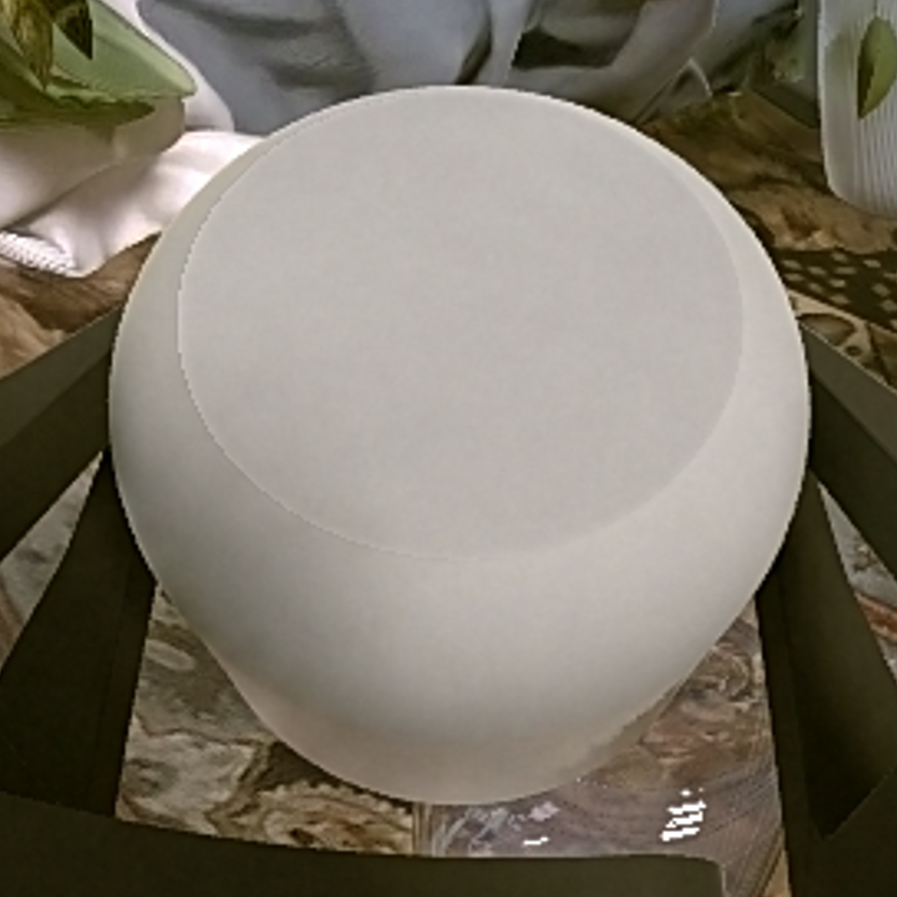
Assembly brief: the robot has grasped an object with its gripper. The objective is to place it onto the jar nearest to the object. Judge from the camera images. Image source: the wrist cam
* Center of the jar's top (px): x=640, y=647
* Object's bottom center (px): x=457, y=558
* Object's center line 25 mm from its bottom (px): x=458, y=489
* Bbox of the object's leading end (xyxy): [206, 347, 709, 805]
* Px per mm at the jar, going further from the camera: 4.6
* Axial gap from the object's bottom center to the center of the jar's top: 23.7 mm
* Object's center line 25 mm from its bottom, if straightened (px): x=462, y=420
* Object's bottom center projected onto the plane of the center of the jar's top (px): x=454, y=660

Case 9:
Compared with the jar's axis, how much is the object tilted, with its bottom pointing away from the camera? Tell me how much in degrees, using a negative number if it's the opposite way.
25

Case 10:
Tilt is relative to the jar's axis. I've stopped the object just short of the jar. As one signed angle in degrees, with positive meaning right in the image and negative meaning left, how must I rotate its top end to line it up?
-3°

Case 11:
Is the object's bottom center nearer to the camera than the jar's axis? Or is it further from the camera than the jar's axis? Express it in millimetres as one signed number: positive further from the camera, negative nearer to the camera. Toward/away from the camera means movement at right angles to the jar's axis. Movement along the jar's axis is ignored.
-6.8
